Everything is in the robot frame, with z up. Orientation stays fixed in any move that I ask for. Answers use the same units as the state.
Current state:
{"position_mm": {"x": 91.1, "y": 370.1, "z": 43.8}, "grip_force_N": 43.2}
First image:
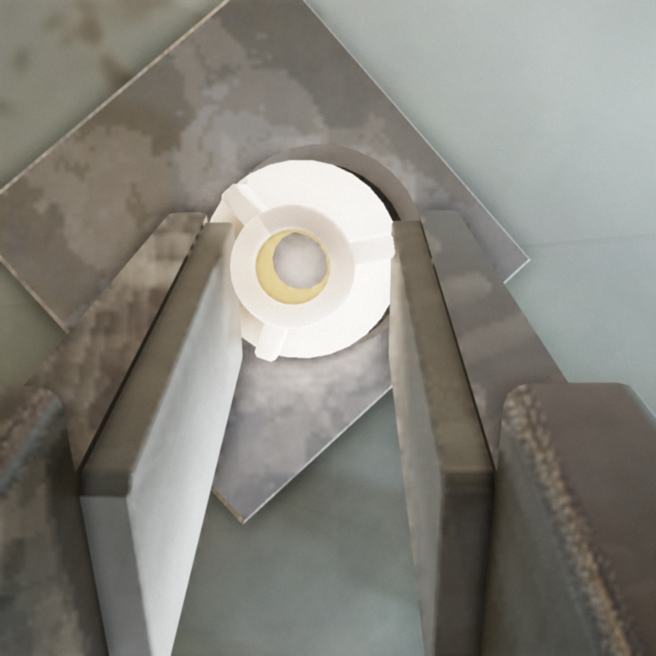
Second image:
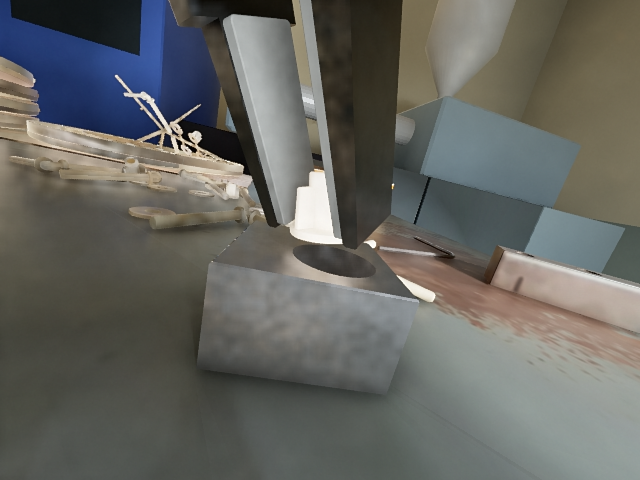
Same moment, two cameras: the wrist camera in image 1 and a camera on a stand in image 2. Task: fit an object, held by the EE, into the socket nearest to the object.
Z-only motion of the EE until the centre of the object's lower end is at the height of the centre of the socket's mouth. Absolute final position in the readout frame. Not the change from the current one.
{"x": 91.1, "y": 370.1, "z": 35.8}

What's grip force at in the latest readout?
43.2 N

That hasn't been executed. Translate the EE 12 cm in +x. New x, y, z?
{"x": 211.1, "y": 370.1, "z": 43.8}
